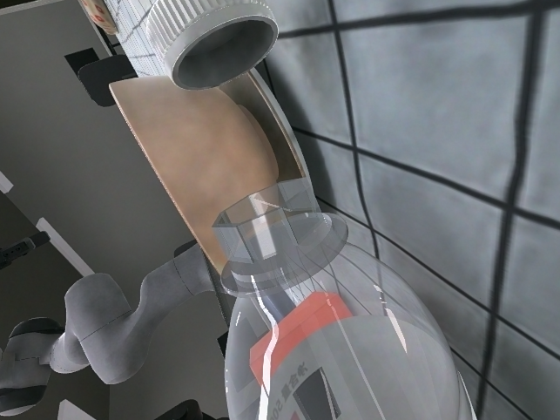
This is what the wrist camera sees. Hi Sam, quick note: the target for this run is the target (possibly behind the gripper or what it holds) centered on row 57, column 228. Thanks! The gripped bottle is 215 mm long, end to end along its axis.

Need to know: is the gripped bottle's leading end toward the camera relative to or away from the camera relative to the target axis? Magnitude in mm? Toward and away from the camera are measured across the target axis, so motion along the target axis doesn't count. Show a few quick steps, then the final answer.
Leading end at (262, 200), target at (228, 57)
Gap along the axis ≈ 34.7 mm
Pushed straight in, it lands at (186, 68)
Its miss has a component of 9.9 px toward the camera
Scale that way ≈ 2.02 px/mm
Offset = 9.9 / 2.02 = 4.9 mm
So: toward, 4.9 mm

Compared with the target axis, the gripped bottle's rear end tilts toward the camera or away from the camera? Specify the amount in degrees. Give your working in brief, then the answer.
Leading end at (262, 200)
50 mm back along its center line: (338, 370)
If it were straight, that would be at (372, 391)
The difference has a component of 30.6 px away from the camera
At about 3.03 px/mm, that's 30.6 / 3.03 = 10.1 mm
Its rear end leans asin(10.1 / 50) = 12° that way, so its leading end points toward the camera
So: away, 12°
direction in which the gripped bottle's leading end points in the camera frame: [-0.37, -0.91, -0.19]
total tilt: 13°
